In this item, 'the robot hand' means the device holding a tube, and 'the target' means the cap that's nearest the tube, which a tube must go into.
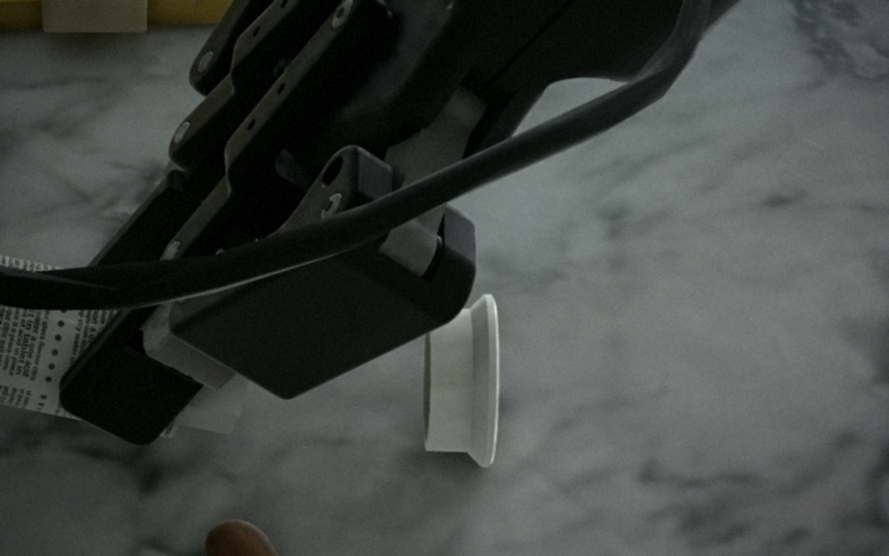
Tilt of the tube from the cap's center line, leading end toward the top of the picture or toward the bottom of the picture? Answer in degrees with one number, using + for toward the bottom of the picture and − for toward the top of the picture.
11
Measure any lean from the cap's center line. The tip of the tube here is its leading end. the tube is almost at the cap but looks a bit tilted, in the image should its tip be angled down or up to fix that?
its tip should be angled up.
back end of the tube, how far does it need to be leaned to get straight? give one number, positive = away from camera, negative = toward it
+9°
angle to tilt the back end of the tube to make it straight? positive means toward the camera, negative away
-9°
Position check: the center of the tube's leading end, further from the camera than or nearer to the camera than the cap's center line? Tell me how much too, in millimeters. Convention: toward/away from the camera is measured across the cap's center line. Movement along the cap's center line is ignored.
Hard to tell from this view: somewhere between 7.0 mm nearer and 9.0 mm further. I'd look again from closer, or from another side.
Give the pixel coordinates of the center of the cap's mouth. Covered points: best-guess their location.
(427, 380)
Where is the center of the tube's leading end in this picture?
(242, 377)
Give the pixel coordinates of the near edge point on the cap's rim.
(430, 380)
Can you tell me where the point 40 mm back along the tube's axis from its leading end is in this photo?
(46, 336)
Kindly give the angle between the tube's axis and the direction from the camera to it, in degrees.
82°
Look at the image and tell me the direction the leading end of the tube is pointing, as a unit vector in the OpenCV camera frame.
[0.96, 0.21, 0.21]
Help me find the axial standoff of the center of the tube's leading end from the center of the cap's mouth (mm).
37.3 mm
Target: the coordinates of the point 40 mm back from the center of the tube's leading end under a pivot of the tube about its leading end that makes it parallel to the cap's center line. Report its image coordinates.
(43, 374)
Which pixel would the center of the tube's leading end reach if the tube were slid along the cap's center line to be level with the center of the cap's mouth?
(426, 379)
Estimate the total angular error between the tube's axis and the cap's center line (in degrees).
14°
